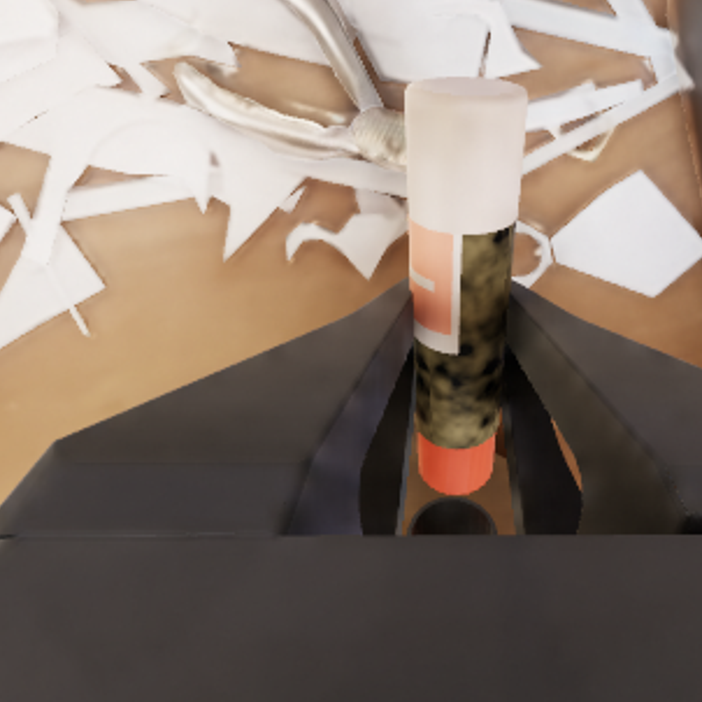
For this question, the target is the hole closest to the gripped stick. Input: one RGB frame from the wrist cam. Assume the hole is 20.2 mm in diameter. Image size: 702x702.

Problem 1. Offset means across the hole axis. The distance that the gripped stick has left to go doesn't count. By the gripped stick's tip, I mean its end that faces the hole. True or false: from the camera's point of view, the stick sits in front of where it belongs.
False
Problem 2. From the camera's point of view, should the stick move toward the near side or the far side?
Toward the near side.
